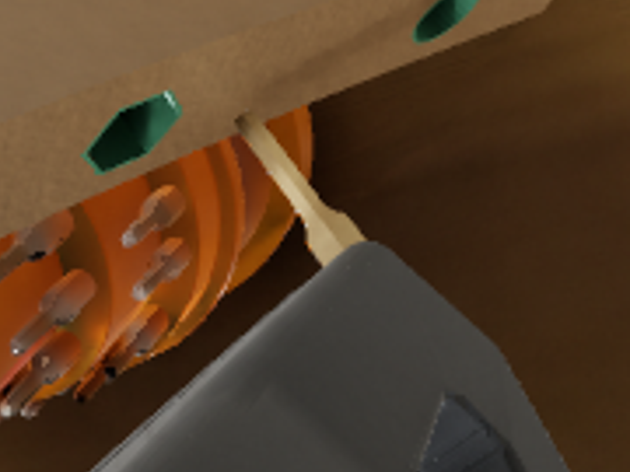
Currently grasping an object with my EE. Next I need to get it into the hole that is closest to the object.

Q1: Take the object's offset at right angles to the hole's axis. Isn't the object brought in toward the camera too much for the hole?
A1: No

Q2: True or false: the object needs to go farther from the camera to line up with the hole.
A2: False

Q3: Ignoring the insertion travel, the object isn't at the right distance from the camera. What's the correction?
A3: Bring it closer to the camera.

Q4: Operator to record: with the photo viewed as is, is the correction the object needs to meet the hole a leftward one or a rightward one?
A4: Leftward

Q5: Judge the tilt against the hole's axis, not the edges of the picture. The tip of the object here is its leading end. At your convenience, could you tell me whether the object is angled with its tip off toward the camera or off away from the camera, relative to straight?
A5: Toward

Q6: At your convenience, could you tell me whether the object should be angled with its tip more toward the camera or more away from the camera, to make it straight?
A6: Away

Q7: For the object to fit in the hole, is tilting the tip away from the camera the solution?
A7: Yes
